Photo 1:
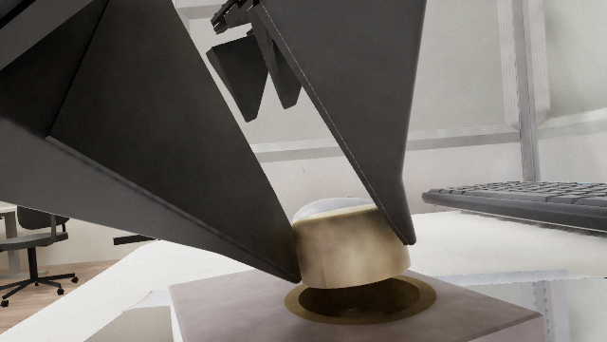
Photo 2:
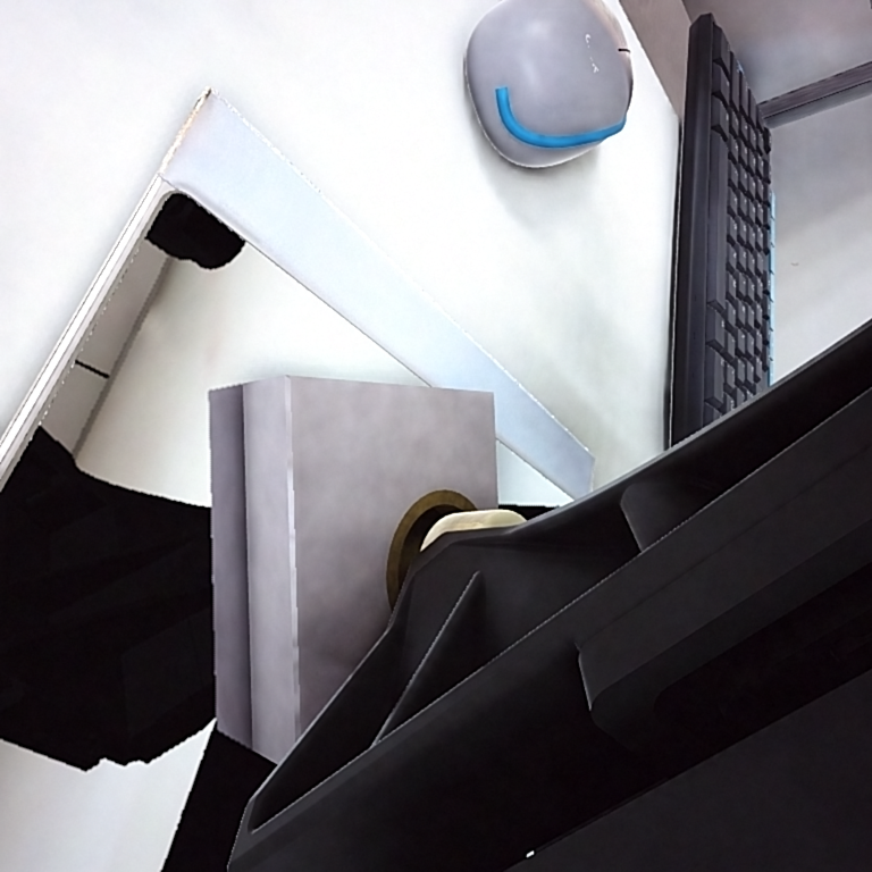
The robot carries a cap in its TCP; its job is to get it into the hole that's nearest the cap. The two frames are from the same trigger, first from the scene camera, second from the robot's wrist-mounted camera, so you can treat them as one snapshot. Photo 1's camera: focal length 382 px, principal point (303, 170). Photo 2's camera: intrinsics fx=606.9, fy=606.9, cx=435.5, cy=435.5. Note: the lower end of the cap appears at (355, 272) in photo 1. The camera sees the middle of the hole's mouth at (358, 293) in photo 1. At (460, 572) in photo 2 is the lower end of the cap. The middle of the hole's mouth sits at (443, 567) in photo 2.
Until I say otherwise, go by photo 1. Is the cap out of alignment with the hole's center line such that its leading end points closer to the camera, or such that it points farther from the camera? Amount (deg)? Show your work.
If it were straight, the cap would be seen about 74° from end-on
It's seen about 78° from end-on
Its tail end leans 78 - 74 = 4° farther from the camera, so its leading end points closer to the camera
Answer: closer, 4°
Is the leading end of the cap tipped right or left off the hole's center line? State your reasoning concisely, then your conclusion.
Leading end at (355, 272)
10 mm back along its center line: (348, 235)
If it were straight, that would be at (352, 235)
The difference has a component of 3.8 px left
At about 3.67 px/mm, that's 3.8 / 3.67 = 1.0 mm
Its tail end leans asin(1.0 / 10) = 6° that way, so its leading end points right
Answer: right
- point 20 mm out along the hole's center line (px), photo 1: (352, 221)
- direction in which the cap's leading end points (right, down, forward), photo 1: [0.18, 0.98, -0.06]
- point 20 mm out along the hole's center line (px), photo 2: (505, 576)
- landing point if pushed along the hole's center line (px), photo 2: (442, 569)
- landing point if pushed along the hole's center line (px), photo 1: (357, 294)
